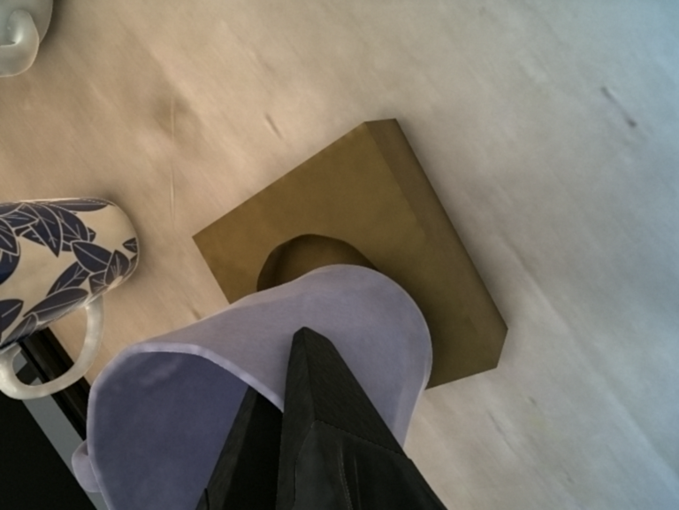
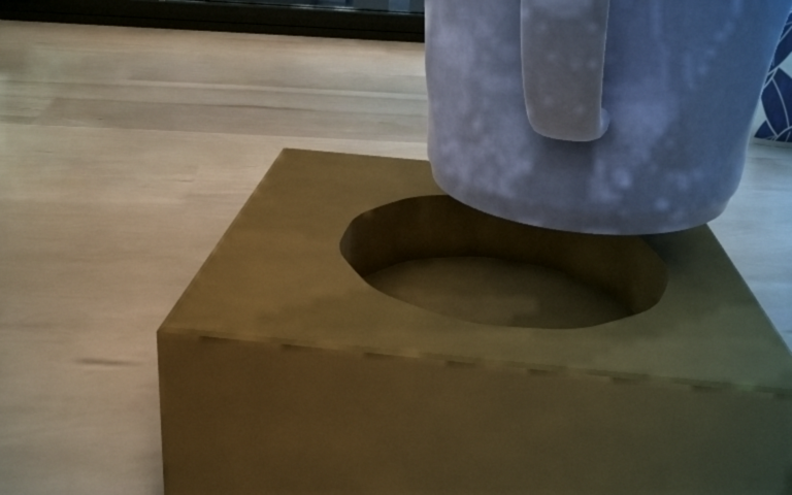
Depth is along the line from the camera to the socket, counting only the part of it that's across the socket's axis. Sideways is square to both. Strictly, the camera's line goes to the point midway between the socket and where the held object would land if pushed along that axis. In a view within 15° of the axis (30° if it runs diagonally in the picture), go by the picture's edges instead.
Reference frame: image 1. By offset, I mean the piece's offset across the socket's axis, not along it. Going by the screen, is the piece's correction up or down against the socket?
The correction is up on the screen.

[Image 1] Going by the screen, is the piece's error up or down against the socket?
The error is down on the screen.

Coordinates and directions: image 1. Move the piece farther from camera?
Yes

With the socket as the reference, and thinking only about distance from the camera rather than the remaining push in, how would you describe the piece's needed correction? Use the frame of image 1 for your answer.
Further from the camera
